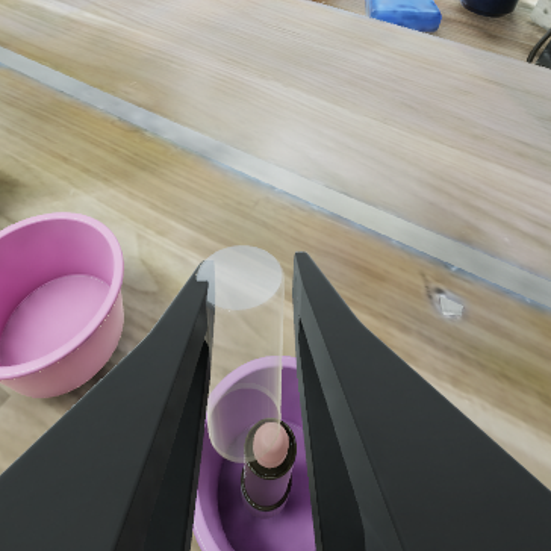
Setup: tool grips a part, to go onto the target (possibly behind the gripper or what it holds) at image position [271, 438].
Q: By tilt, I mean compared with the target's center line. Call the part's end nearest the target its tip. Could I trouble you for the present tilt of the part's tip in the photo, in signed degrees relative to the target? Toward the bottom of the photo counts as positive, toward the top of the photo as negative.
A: +13°
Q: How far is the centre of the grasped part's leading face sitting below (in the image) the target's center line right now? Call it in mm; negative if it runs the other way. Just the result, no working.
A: -1.9
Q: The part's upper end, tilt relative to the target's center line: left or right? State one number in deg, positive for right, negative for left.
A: -2
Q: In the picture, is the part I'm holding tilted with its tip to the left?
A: No
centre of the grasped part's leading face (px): (244, 422)
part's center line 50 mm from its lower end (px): (243, 302)
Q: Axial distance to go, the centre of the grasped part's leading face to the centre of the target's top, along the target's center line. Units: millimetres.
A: Can't tell exactly when looking along the axis: probably 0 to 12 mm. A side view would help.
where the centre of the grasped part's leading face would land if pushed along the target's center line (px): (244, 429)
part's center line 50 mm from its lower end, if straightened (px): (247, 351)
